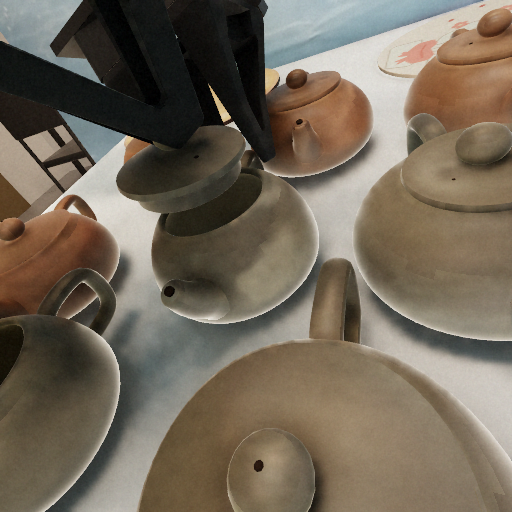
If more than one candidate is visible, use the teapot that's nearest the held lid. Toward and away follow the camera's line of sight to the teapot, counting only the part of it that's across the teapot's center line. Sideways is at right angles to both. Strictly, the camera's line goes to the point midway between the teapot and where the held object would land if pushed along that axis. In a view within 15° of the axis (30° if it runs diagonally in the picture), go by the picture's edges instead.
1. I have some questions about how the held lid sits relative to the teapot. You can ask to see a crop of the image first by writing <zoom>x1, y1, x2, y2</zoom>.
<zoom>100, 40, 340, 280</zoom>
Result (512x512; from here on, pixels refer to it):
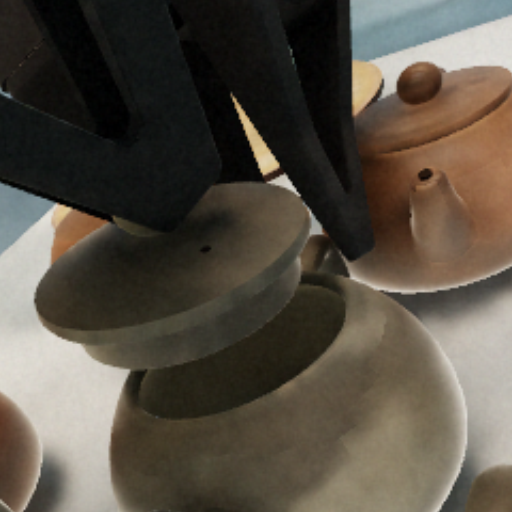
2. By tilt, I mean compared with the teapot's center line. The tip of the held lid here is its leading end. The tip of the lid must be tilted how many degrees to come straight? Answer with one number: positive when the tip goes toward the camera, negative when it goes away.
+4°
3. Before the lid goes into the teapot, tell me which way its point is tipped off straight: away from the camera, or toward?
Away
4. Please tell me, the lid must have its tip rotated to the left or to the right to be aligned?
To the right.
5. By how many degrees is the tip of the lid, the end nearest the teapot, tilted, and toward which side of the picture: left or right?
5° to the left
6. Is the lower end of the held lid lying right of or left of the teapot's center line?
left
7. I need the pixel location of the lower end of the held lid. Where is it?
(191, 300)
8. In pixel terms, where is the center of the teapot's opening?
(238, 341)
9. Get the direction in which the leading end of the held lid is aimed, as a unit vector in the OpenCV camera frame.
[0.24, 0.71, 0.66]
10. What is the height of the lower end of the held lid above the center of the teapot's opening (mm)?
11 mm
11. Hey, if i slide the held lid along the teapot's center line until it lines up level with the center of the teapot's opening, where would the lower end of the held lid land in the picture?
(218, 348)
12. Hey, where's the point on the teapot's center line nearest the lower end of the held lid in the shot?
(212, 291)
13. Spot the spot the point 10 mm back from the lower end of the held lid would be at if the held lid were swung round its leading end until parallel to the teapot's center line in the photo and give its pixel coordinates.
(165, 252)
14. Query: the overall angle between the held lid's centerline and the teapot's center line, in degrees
6 degrees
